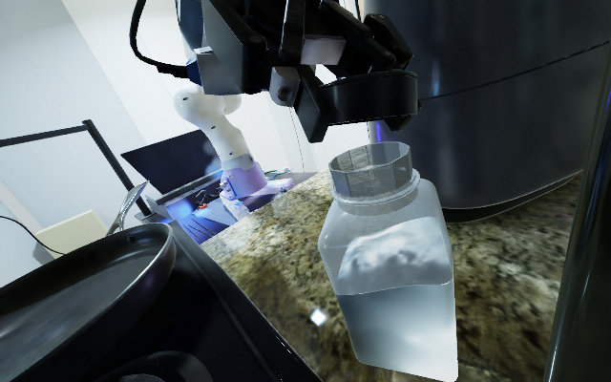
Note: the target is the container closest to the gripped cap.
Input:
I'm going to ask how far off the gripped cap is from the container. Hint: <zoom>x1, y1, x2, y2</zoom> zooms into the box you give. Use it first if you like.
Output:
<zoom>240, 30, 440, 230</zoom>
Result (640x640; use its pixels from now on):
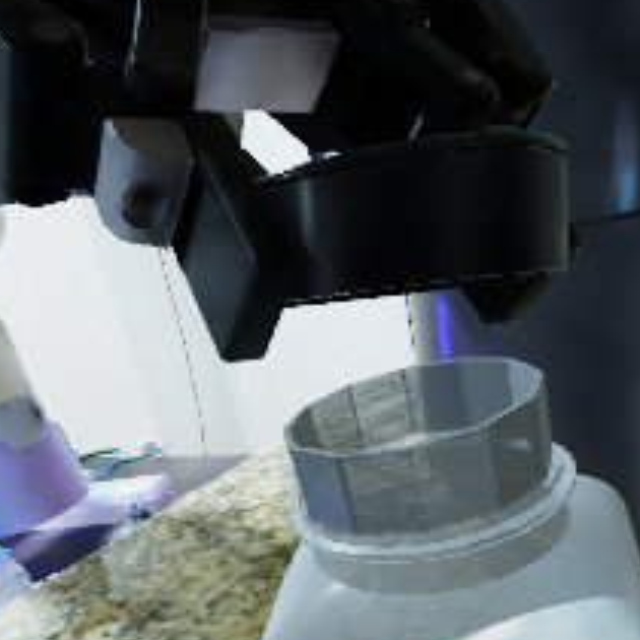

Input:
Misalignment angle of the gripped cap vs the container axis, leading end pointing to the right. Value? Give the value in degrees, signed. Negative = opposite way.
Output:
-9

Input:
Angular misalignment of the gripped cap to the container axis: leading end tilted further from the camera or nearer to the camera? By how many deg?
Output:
Nearer, 11°

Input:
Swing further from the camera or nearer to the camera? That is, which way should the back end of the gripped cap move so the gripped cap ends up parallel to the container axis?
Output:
Nearer

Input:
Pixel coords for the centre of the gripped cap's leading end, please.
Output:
(394, 292)

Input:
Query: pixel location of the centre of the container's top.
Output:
(404, 401)

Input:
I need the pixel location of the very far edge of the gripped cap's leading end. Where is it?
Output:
(390, 296)

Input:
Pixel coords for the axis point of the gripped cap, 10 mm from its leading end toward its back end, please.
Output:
(391, 233)

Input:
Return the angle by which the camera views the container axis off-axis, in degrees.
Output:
72°

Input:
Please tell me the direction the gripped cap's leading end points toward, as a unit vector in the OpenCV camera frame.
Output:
[0.11, 0.96, 0.25]

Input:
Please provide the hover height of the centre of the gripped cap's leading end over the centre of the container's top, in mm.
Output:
21 mm

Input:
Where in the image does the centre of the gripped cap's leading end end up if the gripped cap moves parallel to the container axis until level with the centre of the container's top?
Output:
(416, 403)

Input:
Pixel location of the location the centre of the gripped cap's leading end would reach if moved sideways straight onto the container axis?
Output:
(382, 293)

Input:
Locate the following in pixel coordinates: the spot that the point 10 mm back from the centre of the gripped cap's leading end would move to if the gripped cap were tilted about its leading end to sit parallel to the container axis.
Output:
(383, 235)
